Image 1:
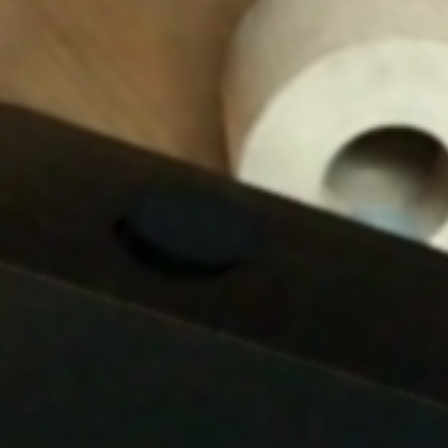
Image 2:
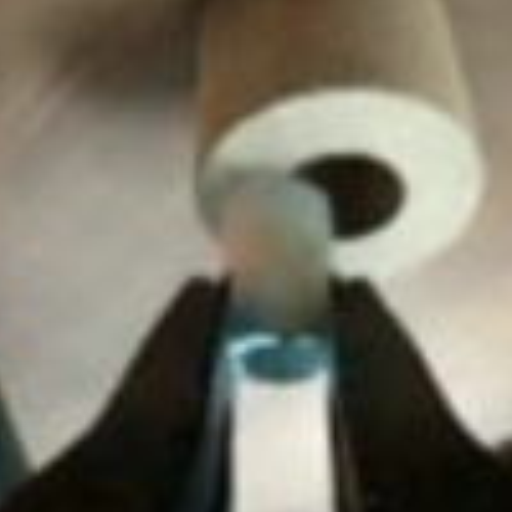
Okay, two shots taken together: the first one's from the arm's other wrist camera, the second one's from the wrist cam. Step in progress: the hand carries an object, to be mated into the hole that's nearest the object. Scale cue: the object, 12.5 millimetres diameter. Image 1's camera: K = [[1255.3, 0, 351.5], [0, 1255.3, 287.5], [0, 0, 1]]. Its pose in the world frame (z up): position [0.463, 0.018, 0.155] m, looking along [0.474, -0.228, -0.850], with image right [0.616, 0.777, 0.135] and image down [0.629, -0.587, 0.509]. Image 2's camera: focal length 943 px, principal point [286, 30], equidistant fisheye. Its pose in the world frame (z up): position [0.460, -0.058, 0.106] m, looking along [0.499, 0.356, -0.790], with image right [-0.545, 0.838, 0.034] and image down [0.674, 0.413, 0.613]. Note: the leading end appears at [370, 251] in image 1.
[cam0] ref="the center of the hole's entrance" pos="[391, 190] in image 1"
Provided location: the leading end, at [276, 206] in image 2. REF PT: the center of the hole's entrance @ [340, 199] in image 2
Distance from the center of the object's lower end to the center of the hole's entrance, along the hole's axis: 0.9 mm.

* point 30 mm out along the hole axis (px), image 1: [443, 335]
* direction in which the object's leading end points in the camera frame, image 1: [-0.23, -0.53, 0.81]
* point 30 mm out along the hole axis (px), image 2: [361, 422]
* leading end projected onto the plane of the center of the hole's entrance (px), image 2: [276, 200]
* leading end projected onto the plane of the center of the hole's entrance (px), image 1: [368, 248]

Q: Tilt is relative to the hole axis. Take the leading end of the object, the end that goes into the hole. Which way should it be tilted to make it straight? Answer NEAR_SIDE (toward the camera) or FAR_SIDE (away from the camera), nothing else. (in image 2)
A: FAR_SIDE

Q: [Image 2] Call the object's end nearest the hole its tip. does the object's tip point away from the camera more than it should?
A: no

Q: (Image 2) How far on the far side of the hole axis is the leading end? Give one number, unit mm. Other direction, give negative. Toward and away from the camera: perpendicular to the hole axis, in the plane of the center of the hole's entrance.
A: -0.5
